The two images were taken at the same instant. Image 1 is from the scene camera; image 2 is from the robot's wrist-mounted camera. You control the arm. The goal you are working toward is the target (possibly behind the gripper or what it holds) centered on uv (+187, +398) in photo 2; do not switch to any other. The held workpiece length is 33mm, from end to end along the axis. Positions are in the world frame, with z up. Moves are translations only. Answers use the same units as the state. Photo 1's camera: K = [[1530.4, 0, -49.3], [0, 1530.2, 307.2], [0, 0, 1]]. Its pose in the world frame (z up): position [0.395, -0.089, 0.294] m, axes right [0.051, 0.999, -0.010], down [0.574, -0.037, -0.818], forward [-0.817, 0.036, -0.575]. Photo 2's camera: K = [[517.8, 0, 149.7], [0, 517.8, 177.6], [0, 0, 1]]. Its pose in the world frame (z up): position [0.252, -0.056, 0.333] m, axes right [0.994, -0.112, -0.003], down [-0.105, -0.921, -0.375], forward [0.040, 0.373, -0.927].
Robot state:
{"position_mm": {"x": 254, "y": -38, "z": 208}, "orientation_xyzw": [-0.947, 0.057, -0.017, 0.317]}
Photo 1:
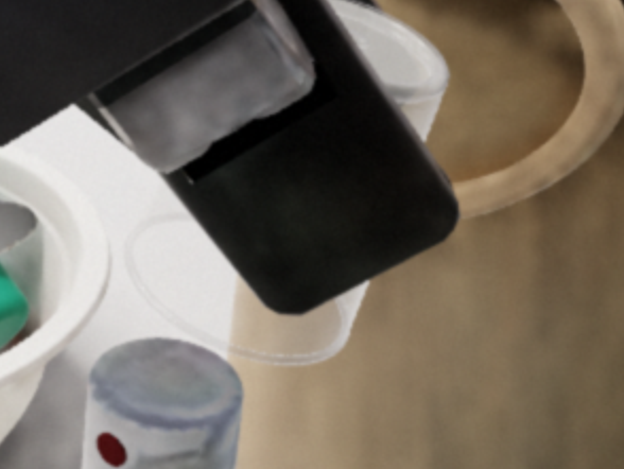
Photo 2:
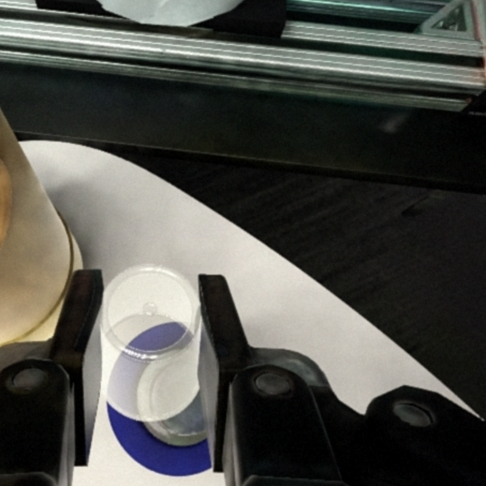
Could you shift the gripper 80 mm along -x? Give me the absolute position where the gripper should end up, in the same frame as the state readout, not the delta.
{"x": 174, "y": -38, "z": 208}

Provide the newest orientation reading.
[-0.947, 0.057, -0.017, 0.317]

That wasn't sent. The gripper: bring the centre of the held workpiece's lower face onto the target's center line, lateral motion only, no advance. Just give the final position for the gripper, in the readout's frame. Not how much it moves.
{"x": 263, "y": -47, "z": 208}
